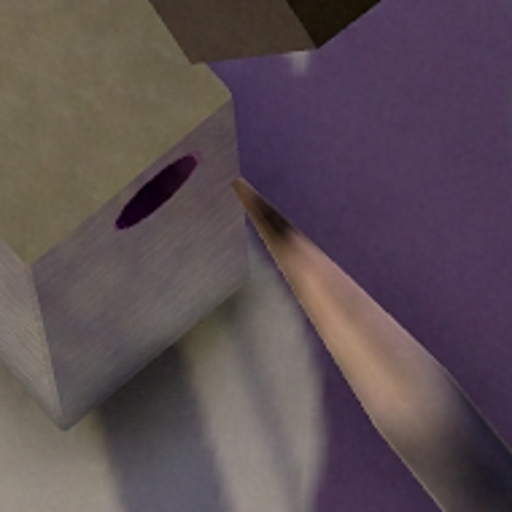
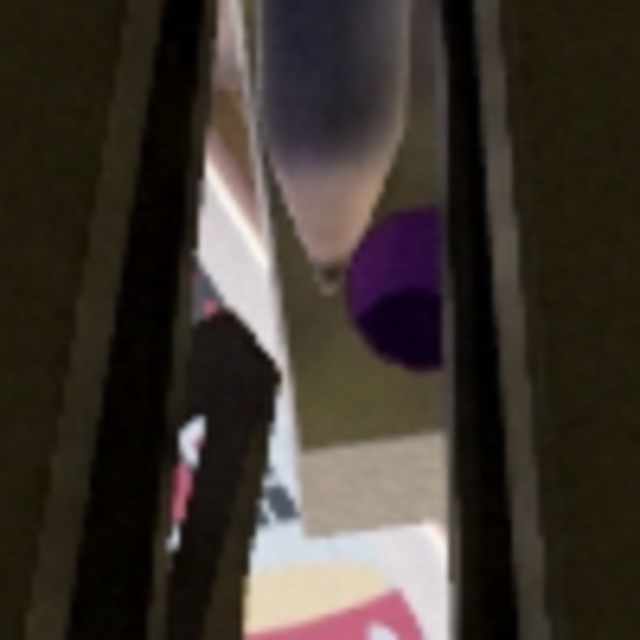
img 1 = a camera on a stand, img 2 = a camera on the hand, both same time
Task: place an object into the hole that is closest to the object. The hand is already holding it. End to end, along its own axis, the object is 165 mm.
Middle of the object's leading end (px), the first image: (235, 180)
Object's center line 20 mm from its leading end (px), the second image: (331, 136)
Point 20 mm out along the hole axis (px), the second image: (437, 219)
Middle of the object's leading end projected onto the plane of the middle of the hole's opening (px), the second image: (330, 294)
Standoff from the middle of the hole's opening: 3.2 mm
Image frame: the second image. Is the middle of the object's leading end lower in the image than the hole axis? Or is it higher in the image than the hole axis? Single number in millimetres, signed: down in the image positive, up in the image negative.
0.3
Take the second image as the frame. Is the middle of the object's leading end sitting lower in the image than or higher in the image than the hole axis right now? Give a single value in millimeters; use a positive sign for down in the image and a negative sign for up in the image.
0.3
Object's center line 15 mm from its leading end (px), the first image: (355, 329)
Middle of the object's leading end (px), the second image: (331, 283)
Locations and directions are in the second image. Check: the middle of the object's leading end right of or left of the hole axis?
Left
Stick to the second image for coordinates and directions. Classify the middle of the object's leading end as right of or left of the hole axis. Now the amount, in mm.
5.3 mm left
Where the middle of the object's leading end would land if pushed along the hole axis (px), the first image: (208, 150)
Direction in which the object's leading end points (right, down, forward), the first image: [-0.63, -0.78, 0.05]
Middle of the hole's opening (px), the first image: (157, 191)
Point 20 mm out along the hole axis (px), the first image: (324, 376)
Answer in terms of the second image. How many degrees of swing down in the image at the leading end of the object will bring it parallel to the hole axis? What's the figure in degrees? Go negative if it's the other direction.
-11.2
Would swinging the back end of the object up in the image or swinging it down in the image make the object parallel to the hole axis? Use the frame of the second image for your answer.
Down
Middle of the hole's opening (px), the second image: (426, 288)
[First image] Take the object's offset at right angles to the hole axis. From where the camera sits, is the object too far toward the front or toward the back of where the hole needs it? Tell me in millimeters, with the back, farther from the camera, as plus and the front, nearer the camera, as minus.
+1.3 mm
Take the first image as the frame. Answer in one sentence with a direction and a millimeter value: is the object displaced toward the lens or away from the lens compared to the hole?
It is displaced 1.3 mm away from the lens.
